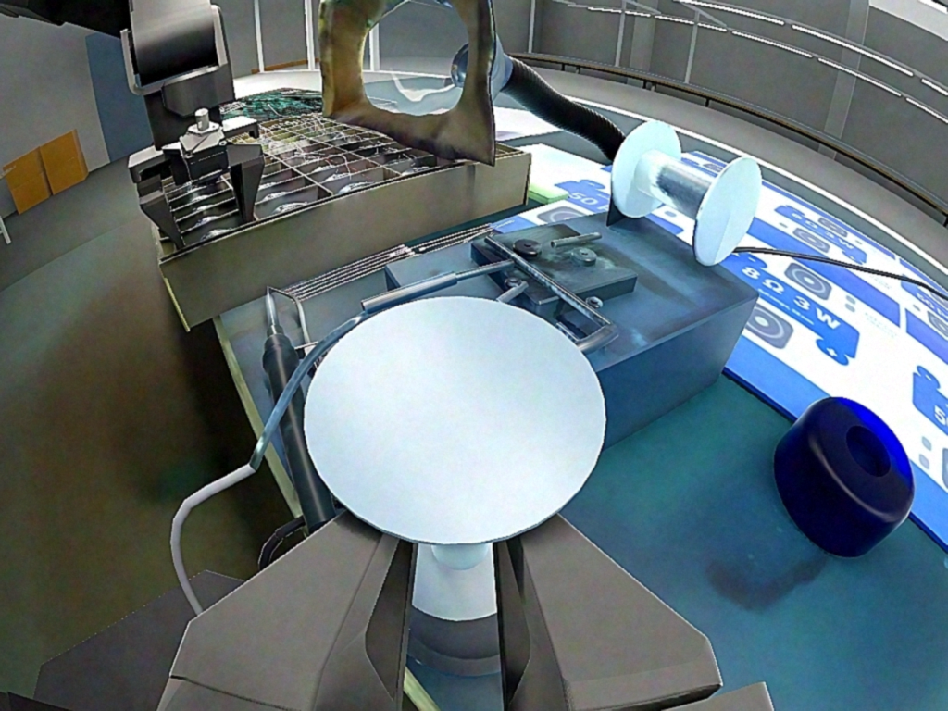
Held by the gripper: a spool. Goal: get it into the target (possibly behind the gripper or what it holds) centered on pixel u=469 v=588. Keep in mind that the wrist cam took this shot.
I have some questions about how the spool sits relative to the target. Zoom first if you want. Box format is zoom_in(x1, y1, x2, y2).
zoom_in(250, 161, 800, 711)
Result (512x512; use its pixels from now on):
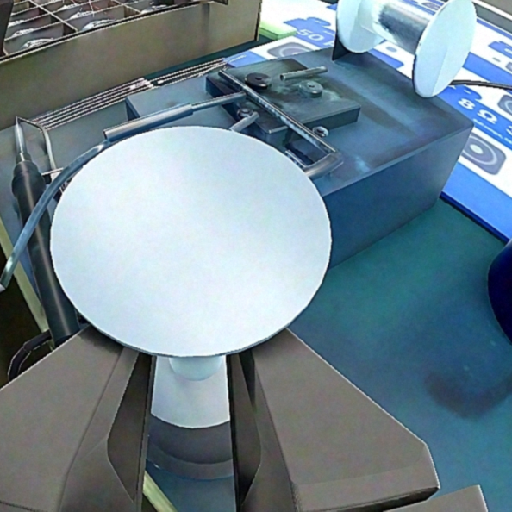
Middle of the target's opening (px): (204, 397)
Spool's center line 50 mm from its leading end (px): (194, 303)
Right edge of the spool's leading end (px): (268, 359)
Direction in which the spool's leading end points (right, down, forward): [-0.02, 0.68, 0.73]
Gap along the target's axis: 36 mm
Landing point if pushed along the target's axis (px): (195, 385)
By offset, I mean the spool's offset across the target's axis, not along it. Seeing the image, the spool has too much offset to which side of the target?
The left
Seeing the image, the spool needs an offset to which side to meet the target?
The right
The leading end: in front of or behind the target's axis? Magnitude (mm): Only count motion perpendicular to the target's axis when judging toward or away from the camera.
Behind, 6 mm
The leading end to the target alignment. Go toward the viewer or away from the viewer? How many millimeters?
Toward, 6 mm
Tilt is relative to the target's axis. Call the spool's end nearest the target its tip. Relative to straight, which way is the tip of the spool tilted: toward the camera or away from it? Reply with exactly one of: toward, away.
away
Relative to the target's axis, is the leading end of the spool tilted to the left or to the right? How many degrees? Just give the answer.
0 degrees
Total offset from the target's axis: 7 mm
